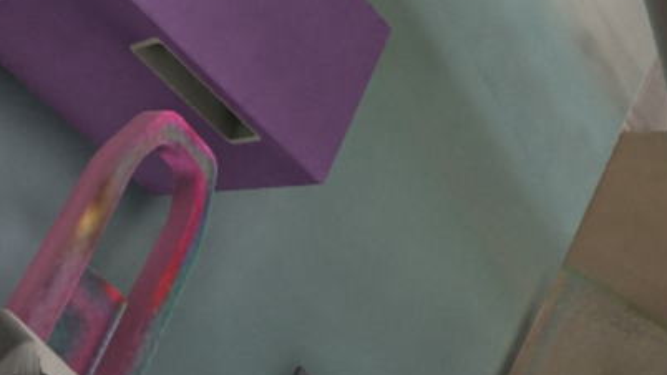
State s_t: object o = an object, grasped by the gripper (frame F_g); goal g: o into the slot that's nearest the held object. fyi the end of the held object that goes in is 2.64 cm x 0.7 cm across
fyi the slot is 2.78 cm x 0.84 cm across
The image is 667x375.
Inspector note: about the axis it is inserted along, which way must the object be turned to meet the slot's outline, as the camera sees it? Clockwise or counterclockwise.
counterclockwise
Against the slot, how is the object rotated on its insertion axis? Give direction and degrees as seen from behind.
Clockwise 10°
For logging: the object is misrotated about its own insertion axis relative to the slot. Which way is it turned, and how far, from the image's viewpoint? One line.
clockwise 10 degrees
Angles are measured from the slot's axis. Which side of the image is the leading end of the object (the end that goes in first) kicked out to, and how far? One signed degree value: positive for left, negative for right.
2°
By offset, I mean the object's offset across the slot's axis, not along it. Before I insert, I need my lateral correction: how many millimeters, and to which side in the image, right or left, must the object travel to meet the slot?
1.5 mm, left
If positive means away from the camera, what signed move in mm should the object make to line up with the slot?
+3.4 mm
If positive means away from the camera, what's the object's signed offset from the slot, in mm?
-3.4 mm
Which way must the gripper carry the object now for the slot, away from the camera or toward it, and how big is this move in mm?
Away from the camera, 3.4 mm.
